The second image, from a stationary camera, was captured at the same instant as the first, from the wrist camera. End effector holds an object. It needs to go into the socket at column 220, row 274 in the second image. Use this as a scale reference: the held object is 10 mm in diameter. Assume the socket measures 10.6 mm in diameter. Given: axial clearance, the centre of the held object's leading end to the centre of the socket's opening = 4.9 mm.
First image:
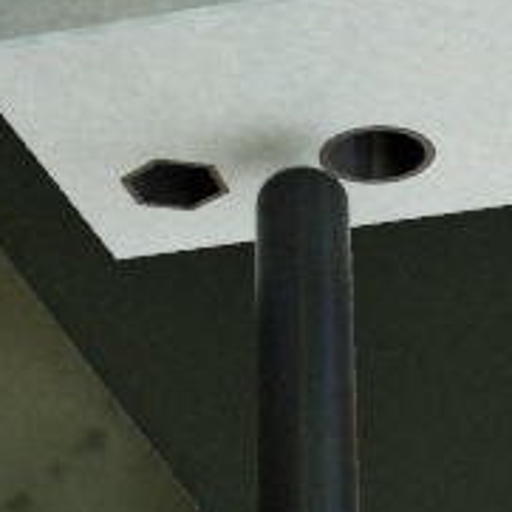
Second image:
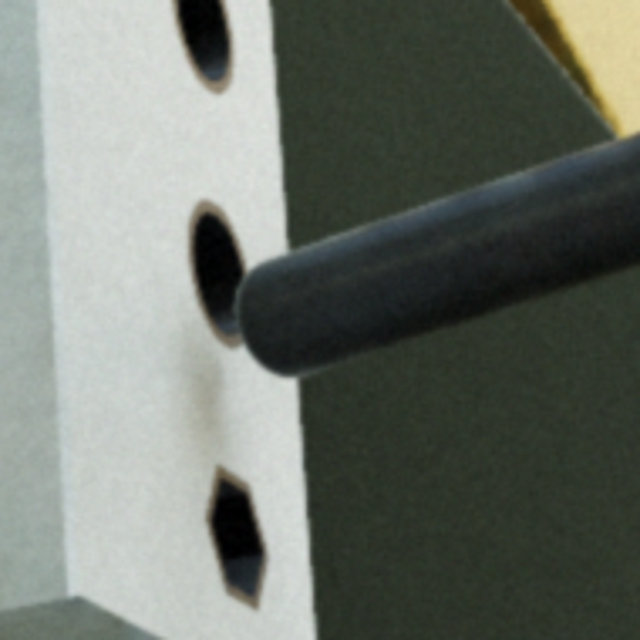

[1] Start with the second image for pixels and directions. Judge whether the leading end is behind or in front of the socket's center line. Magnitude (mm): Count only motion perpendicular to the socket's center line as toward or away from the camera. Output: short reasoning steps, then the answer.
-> The second image: leading end at (255, 328), socket at (220, 274)
The first image: leading end at (302, 183), socket at (377, 155)
Let g be the gap along the axis, d the offset away from the second image's camera, and s the offset downward in the second image
s ≈ 5.0 mm
In the second image it looks 1.9 mm out along the axis: 0.93 g + 0.37 d = 1.9
In the first image it looks -8.1 mm across the axis (right is positive): 0.56 d - 0.83 s = -8.1
Solving: g = 4.8 mm, d = -7.1 mm
So: In front, 7.1 mm

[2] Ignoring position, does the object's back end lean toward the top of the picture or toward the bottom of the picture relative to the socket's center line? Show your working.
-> Leading end at (255, 328)
30 mm back along its center line: (570, 222)
If it were straight, that would be at (599, 254)
The difference has a component of 37.1 px toward the top of the picture
At about 12.67 px/mm, that's 37.1 / 12.67 = 2.9 mm
Its back end leans asin(2.9 / 30) = 6° that way, so its leading end points toward the bottom of the picture
So: Up

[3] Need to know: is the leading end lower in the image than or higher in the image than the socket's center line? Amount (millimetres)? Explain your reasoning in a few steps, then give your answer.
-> Leading end at (255, 328), socket at (220, 274)
Gap along the axis ≈ 4.9 mm
Pushed straight in, it lands at (201, 339)
Its miss has a component of 60.0 px toward the bottom of the picture
Scale that way ≈ 12.03 px/mm
Offset = 60.0 / 12.03 = 5.0 mm
So: Lower, 5.0 mm

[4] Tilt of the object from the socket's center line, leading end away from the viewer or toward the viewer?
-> Away

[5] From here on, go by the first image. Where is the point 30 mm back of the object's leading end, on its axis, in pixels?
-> (305, 423)

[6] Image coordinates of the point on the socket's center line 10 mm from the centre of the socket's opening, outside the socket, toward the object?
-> (380, 237)

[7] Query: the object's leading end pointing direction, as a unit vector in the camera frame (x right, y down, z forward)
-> [-0.02, -0.84, 0.54]

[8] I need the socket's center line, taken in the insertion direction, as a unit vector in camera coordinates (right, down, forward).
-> [-0.02, -0.92, 0.39]

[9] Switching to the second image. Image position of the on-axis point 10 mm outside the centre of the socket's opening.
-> (329, 250)

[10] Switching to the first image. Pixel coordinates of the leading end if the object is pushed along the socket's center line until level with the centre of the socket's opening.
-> (301, 144)

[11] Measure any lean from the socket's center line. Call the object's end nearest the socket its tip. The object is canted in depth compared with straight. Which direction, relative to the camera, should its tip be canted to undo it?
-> Toward the camera

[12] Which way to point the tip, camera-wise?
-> Toward the camera.
